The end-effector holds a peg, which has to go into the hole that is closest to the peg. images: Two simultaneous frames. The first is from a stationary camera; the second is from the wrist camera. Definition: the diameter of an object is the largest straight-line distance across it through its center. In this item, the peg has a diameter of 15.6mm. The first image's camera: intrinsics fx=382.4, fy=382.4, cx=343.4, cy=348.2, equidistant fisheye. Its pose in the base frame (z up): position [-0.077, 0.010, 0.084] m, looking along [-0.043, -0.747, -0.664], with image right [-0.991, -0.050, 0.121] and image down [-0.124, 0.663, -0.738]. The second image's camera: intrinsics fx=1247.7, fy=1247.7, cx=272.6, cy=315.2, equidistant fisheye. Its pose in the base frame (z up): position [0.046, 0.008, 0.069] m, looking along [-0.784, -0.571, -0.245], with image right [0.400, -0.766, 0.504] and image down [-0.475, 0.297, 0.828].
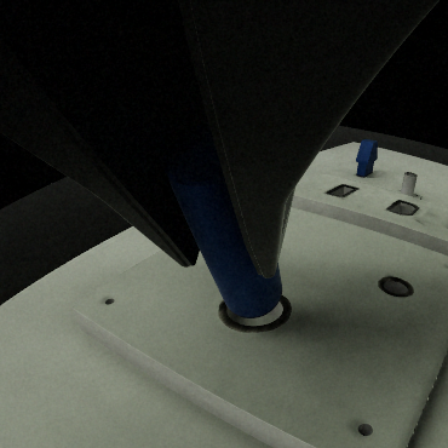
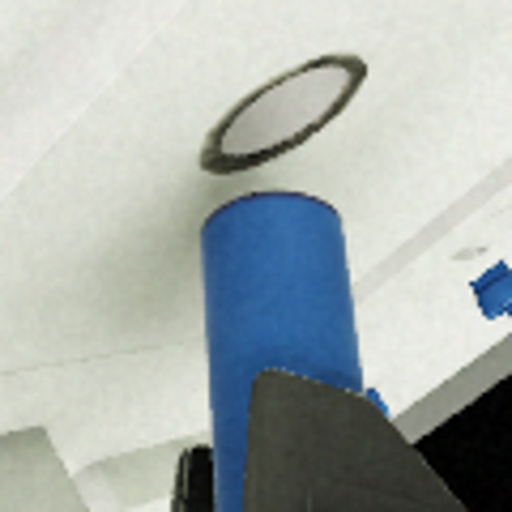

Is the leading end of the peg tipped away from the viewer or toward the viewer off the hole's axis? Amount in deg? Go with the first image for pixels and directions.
Away, 28 degrees
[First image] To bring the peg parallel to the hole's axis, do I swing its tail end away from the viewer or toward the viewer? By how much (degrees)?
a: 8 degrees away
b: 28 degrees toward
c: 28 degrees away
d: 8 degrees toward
c
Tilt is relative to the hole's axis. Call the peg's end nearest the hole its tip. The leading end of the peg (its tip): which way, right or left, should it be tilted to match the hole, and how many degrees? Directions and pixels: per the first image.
Left, 8°
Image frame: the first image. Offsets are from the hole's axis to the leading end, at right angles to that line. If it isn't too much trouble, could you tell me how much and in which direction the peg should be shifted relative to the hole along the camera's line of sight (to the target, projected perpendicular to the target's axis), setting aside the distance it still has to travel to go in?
9 mm away from the camera
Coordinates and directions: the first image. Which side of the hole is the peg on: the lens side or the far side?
the lens side
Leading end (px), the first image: [253, 291]
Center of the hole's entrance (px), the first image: [254, 307]
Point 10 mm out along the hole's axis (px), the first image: [254, 279]
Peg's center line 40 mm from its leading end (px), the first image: [220, 187]
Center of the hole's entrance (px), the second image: [286, 114]
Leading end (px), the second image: [271, 229]
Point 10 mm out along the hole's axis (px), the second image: [331, 183]
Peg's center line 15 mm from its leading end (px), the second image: [282, 350]
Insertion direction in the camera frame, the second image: [-0.50, -0.83, 0.25]
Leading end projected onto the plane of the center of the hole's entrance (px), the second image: [216, 141]
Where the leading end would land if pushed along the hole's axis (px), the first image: [254, 327]
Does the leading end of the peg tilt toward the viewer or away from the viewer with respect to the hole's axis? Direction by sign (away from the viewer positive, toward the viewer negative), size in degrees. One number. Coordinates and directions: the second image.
20
